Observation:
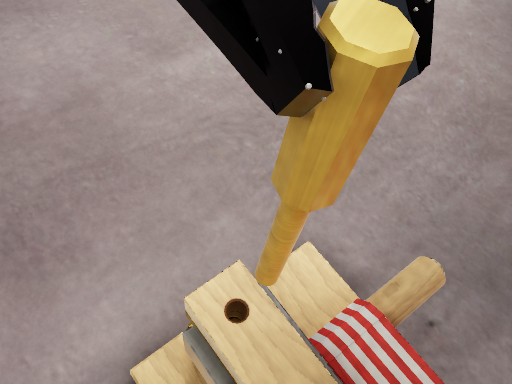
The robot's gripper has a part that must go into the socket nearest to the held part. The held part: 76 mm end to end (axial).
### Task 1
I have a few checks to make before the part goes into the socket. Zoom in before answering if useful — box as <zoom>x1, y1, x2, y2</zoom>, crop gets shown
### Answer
<zoom>190, 220, 320, 350</zoom>
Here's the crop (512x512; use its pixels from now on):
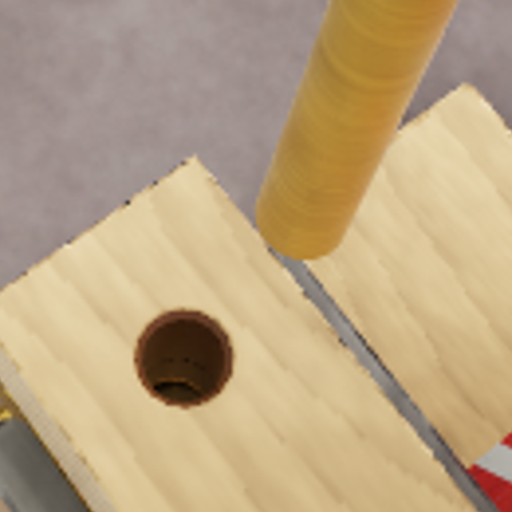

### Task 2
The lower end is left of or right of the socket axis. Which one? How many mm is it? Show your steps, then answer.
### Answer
Lower end at (298, 223), socket at (184, 357)
Gap along the axis ≈ 31.4 mm
Pushed straight in, it lands at (255, 360)
Its miss has a component of 69.1 px right
Scale that way ≈ 12.81 px/mm
Offset = 69.1 / 12.81 = 5.4 mm
So: Right, 5.4 mm

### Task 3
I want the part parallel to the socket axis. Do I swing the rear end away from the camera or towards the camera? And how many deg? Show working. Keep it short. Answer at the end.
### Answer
Lower end at (298, 223)
20 mm back along its center line: (358, 82)
If it were straight, that would be at (338, 98)
The difference has a component of 20.4 px away from the camera
At about 16.75 px/mm, that's 20.4 / 16.75 = 1.2 mm
Its rear end leans asin(1.2 / 20) = 3° that way, so its lower end points towards the camera
So: Towards, 3°

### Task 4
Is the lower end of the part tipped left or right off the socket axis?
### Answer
Left

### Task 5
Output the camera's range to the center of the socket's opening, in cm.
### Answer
14.9 cm

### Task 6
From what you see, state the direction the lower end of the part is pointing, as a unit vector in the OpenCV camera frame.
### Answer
[-0.14, 0.54, 0.83]

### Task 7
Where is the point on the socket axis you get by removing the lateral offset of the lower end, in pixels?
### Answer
(211, 219)
